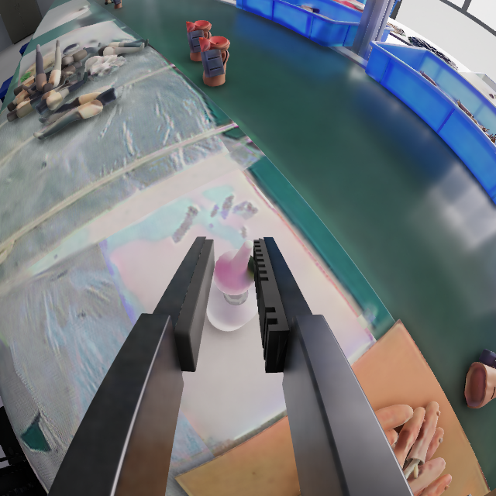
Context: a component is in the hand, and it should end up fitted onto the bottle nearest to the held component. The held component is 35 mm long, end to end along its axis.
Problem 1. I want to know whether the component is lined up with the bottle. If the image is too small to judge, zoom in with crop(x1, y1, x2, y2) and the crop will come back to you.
crop(170, 220, 280, 330)
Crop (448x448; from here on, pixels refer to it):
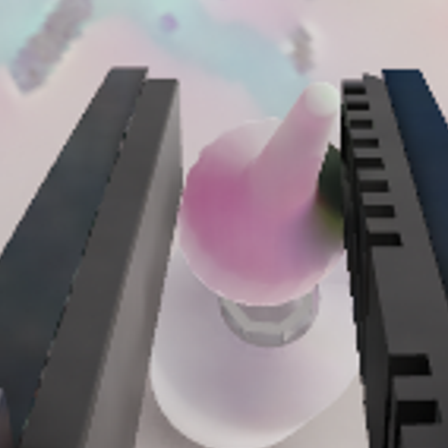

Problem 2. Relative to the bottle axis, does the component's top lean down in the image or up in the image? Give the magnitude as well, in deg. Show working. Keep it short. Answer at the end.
Lower end at (258, 226)
30 mm back along its center line: (304, 120)
If it were straight, that would be at (258, 103)
The difference has a component of 15.4 px down in the image
At about 12.47 px/mm, that's 15.4 / 12.47 = 1.2 mm
Its top leans asin(1.2 / 30) = 2° that way, so its lower end points up in the image
Answer: 2 degrees down

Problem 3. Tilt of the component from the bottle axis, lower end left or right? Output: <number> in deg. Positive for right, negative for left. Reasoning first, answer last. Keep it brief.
Lower end at (258, 226)
30 mm back along its center line: (304, 120)
If it were straight, that would be at (258, 103)
The difference has a component of 46.3 px right
At about 13.63 px/mm, that's 46.3 / 13.63 = 3.4 mm
Its top leans asin(3.4 / 30) = 7° that way, so its lower end points left
Answer: -7

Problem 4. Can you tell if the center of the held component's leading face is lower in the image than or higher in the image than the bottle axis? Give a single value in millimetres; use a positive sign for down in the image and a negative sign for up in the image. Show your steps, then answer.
Lower end at (258, 226), bottle at (267, 289)
Gap along the axis ≈ 35.1 mm
Pushed straight on, it lands at (258, 306)
Its miss has a component of 17.7 px down in the image
Scale that way ≈ 7.3 px/mm
Offset = 17.7 / 7.3 = 2.4 mm
Answer: 2.4

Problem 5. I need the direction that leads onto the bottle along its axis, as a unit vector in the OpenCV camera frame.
[-0.05, 0.40, 0.91]

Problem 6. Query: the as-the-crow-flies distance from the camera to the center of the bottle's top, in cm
13.9 cm

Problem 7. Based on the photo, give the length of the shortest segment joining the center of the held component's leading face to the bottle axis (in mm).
2.7
